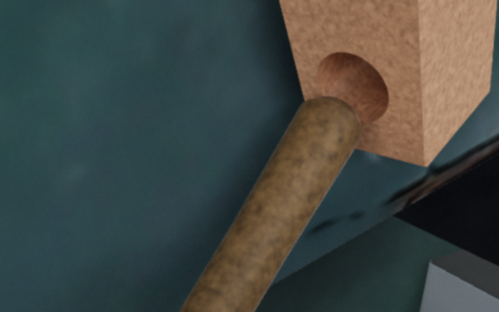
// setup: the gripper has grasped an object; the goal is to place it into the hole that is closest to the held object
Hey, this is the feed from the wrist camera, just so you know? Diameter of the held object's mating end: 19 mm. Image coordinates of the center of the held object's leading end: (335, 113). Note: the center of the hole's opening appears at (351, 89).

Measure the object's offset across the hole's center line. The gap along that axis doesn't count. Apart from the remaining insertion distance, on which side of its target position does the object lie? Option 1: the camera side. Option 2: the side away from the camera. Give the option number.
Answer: 2

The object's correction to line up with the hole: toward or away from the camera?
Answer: Toward

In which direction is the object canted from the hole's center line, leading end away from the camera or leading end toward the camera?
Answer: toward

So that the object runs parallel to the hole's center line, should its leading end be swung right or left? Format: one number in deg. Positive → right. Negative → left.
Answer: 10.3

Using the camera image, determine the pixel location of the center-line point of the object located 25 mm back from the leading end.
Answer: (290, 189)

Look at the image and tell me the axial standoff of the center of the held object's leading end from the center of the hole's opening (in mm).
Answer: 4.0

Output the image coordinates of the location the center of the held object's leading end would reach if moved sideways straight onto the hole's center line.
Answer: (342, 99)

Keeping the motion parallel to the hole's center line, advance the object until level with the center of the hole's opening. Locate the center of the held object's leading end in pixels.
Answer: (344, 104)
